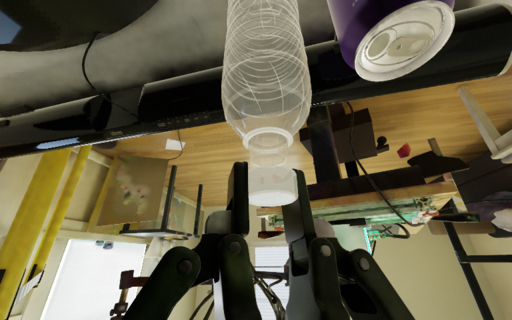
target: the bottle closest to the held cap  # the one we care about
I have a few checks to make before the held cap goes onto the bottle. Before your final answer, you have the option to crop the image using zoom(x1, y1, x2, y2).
zoom(210, 130, 320, 240)
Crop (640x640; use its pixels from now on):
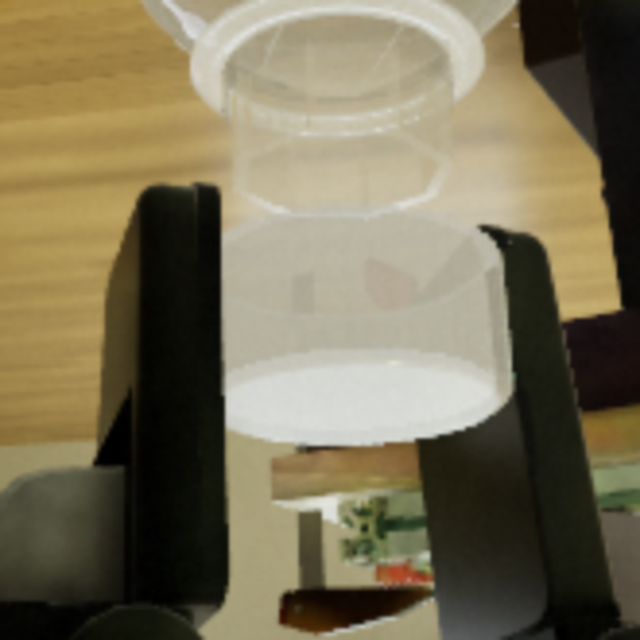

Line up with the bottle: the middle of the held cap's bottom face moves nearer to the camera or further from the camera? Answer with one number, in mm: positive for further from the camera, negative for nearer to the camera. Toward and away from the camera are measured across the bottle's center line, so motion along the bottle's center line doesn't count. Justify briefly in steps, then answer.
Leading end at (346,269), bottle at (339,177)
Gap along the axis ≈ 12.8 mm
Pushed straight on, it lands at (341,148)
Its miss has a component of 28.0 px nearer to the camera
Scale that way ≈ 4.2 px/mm
Offset = 28.0 / 4.2 = 6.7 mm
Final answer: 6.7

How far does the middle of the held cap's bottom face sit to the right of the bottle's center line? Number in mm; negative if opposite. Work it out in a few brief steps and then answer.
Leading end at (346,269), bottle at (339,177)
Gap along the axis ≈ 12.8 mm
Pushed straight on, it lands at (341,148)
Its miss has a component of 3.1 px to the right
Scale that way ≈ 9.79 px/mm
Offset = 3.1 / 9.79 = 0.3 mm
Final answer: 0.3
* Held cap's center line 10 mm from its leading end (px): (351,370)
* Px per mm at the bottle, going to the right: 9.6
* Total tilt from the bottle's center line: 2 degrees
